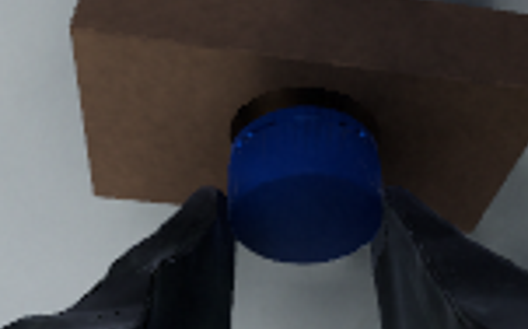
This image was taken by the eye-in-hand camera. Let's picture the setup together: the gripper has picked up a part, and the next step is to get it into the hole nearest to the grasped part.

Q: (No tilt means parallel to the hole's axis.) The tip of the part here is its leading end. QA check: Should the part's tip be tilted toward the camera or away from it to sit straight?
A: The tip should be tilted 5° toward the camera.
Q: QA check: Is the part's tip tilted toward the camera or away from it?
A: The tip is tilted 5° away from the camera.
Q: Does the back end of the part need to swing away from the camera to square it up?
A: Yes
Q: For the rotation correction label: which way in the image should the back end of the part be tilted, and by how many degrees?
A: Left, 3°
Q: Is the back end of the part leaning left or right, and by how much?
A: Right, 3°
